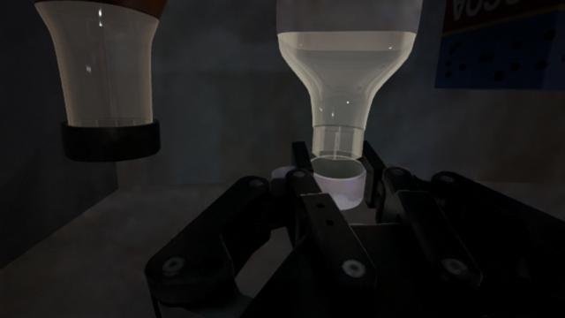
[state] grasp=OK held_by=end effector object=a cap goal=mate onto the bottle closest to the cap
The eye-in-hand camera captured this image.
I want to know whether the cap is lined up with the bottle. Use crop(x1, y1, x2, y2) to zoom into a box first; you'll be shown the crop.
crop(280, 110, 390, 220)
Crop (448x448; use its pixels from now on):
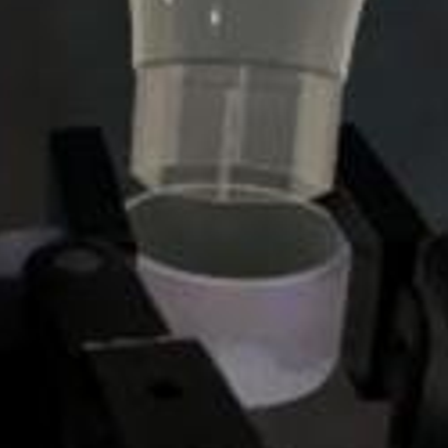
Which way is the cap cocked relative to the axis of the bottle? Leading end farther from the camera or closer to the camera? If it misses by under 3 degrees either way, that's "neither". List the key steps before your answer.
Leading end at (227, 229)
10 mm back along its center line: (222, 301)
If it were straight, that would be at (221, 306)
The difference has a component of 4.3 px farther from the camera
At about 2.37 px/mm, that's 4.3 / 2.37 = 1.8 mm
Its back end leans asin(1.8 / 10) = 10° that way, so its leading end points closer to the camera
=> Closer
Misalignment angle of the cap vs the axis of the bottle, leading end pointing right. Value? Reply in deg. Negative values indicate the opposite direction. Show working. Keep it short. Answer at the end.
Leading end at (227, 229)
10 mm back along its center line: (222, 301)
If it were straight, that would be at (221, 306)
The difference has a component of 0.6 px right
At about 7.96 px/mm, that's 0.6 / 7.96 = 0.1 mm
Its back end leans asin(0.1 / 10) = 1° that way, so its leading end points left
=> -1
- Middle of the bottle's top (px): (229, 181)
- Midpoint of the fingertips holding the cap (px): (195, 186)
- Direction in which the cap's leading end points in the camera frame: [0.00, -0.92, -0.40]
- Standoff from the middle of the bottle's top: 5.6 mm
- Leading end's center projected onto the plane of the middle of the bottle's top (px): (231, 186)
